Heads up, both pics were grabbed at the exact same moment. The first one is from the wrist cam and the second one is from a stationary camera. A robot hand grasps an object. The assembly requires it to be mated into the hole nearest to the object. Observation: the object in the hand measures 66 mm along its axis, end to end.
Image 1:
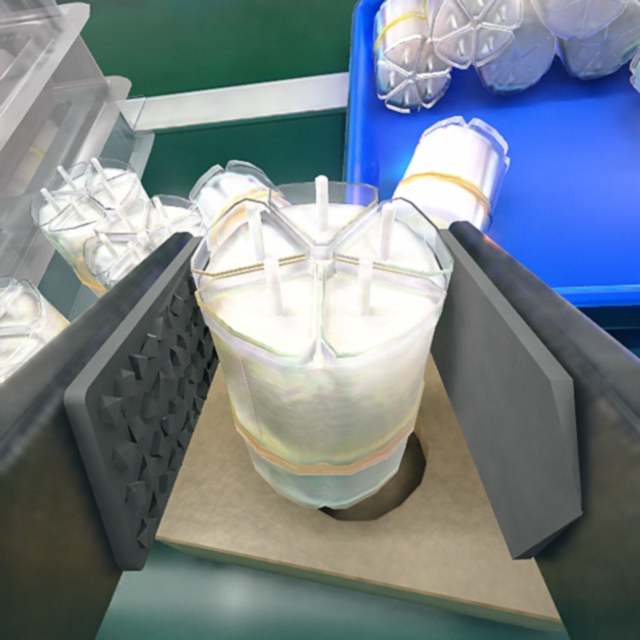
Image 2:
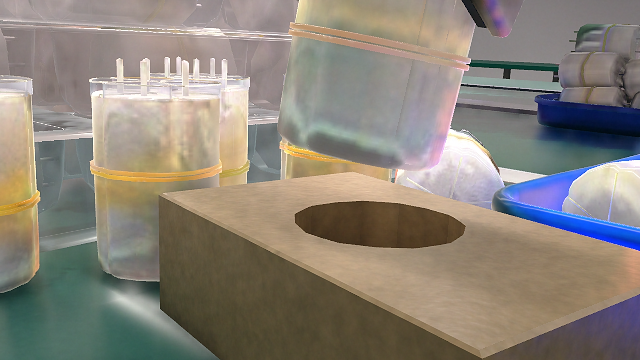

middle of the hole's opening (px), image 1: (354,445)
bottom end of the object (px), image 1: (326,433)
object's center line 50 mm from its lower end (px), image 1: (322,293)
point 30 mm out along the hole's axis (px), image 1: (343,399)
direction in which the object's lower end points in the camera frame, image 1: [0.03, 0.65, 0.76]
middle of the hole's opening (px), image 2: (378,221)
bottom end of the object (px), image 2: (356,150)
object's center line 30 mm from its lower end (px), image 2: (384,18)
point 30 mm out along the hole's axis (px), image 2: (386,91)
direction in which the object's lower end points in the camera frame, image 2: [-0.20, 0.96, 0.20]
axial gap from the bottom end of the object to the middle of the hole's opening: 16.1 mm
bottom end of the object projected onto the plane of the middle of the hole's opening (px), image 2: (352,218)
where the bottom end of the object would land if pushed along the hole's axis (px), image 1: (334,455)
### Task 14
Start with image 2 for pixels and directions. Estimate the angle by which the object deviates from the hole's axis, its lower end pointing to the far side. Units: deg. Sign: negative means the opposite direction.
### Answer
-1.0
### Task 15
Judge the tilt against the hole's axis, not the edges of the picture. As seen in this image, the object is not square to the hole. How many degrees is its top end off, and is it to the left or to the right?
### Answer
9.1 degrees, to the right
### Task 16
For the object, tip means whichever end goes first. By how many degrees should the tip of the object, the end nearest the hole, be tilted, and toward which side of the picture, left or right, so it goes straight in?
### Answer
9.1° to the right
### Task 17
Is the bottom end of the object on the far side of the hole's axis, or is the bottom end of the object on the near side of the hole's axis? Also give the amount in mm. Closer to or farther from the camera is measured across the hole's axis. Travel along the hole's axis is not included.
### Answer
far side, 1.4 mm
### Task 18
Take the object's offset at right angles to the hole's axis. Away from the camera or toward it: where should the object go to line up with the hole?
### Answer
Toward it
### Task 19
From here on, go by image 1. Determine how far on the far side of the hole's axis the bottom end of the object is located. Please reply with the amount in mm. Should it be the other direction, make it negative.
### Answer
-1.0
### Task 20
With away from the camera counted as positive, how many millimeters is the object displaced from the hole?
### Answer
-1.0 mm
